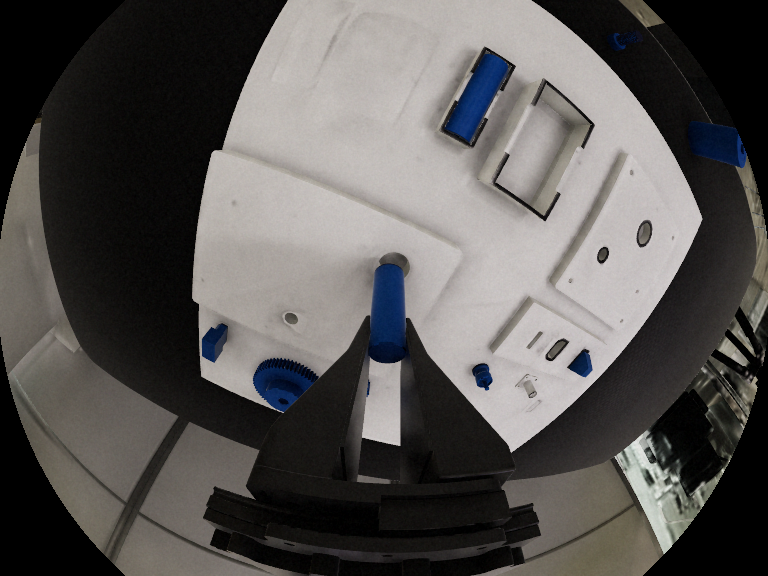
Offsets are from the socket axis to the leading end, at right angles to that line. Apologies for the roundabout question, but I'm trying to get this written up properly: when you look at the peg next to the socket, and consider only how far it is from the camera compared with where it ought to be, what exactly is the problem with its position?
It's too far from the camera

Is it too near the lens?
No

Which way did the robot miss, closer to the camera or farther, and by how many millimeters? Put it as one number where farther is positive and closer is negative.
+2.3 mm

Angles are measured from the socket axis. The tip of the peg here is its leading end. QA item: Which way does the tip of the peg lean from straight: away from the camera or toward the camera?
The tip leans 14° toward the camera.

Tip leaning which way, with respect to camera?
Toward the camera.

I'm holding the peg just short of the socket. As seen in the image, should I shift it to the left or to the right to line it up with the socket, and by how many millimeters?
To the right, 2.6 mm

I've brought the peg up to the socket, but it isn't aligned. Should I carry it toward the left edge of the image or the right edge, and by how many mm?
The right edge, 2.6 mm

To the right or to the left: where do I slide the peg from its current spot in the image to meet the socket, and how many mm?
To the right, 2.6 mm
